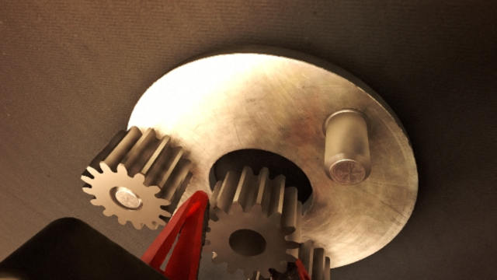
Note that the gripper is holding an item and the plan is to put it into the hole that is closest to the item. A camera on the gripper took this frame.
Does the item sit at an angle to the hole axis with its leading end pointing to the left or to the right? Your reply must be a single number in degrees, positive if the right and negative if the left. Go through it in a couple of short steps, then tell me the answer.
Leading end at (256, 203)
20 mm back along its center line: (249, 233)
If it were straight, that would be at (247, 238)
The difference has a component of 1.4 px to the right
At about 2.37 px/mm, that's 1.4 / 2.37 = 0.6 mm
Its tail end leans asin(0.6 / 20) = 2° that way, so its leading end points to the left
Final answer: -2
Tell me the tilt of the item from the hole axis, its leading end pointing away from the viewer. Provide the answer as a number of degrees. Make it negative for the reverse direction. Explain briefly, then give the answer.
If it were straight, the item would be seen about 50° from end-on
It's seen about 40° from end-on
Its tail end leans 50 - 40 = 10° toward the viewer, so its leading end points away from the viewer
Final answer: 10
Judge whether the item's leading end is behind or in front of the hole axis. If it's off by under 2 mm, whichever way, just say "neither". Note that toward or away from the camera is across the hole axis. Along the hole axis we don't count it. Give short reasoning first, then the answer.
Leading end at (256, 203), hole at (259, 190)
Gap along the axis ≈ 5.5 mm
Pushed straight in, it lands at (258, 194)
Its miss has a component of 4.5 px away from the viewer
Scale that way ≈ 1.39 px/mm
Offset = 4.5 / 1.39 = 3.2 mm
Final answer: behind
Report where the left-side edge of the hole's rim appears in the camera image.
(208, 176)
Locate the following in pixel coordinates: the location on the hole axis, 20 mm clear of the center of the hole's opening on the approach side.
(250, 223)
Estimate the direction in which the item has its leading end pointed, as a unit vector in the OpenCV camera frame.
[0.16, -0.46, 0.87]
